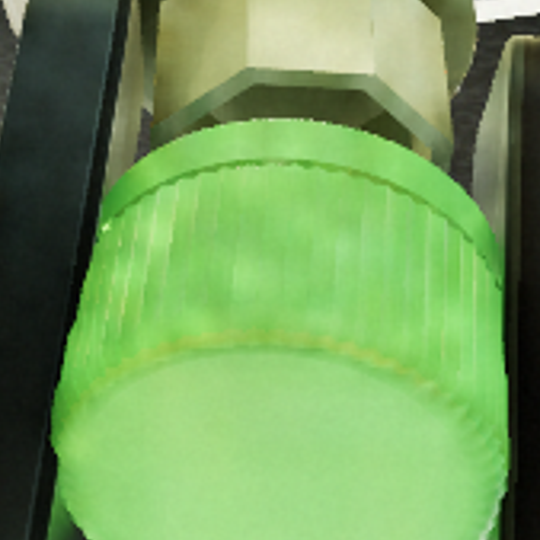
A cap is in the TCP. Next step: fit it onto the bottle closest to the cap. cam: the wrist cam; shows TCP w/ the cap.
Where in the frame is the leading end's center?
(294, 273)
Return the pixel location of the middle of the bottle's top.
(296, 180)
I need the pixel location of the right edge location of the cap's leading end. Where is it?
(503, 283)
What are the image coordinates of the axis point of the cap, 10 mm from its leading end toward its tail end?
(282, 404)
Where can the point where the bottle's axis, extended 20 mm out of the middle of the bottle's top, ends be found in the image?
(300, 441)
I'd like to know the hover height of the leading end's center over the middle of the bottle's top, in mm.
7.8
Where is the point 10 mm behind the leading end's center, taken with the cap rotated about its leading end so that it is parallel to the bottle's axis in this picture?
(296, 408)
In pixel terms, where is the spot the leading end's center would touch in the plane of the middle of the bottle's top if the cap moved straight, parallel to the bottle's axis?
(292, 179)
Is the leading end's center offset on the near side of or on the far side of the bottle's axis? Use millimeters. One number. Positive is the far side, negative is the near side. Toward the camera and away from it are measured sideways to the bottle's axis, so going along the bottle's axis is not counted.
-0.1
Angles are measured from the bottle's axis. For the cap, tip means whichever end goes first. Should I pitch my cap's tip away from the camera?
No.
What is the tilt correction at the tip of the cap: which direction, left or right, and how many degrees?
Left, 5°
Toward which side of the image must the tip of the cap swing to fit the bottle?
Left
